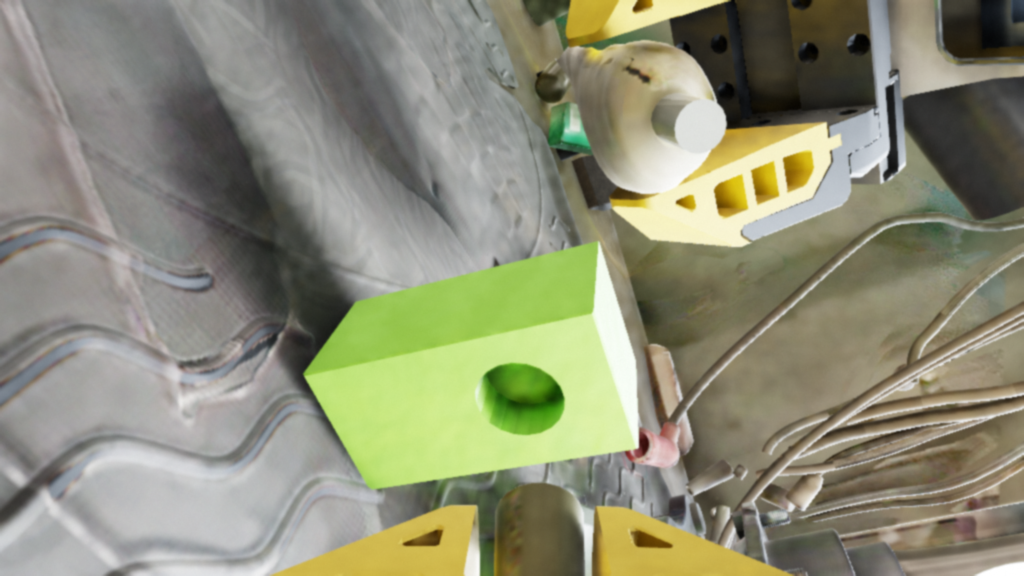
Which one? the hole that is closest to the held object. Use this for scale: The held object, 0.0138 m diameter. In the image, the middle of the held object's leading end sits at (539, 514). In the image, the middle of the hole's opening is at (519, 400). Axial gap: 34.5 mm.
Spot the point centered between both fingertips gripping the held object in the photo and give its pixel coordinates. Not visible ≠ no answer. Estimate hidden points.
(535, 526)

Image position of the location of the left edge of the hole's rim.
(475, 391)

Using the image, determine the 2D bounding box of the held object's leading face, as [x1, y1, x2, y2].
[495, 481, 582, 545]

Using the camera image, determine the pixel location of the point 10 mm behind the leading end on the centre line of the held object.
(539, 567)

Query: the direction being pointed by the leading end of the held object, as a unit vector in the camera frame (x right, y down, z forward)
[0.03, -0.44, 0.89]

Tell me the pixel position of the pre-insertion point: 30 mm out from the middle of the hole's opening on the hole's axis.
(495, 511)

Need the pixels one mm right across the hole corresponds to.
4.8

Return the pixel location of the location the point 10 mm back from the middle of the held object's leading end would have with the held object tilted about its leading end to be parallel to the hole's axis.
(531, 568)

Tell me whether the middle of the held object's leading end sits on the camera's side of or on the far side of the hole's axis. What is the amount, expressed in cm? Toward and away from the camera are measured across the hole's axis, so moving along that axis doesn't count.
0.64 cm to the camera's side

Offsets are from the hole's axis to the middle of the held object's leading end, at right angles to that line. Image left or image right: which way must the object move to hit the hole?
Image left

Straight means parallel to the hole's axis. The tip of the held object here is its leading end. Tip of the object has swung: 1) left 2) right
1

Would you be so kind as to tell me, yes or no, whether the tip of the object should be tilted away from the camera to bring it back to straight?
No

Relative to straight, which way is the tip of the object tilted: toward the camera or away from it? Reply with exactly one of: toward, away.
away
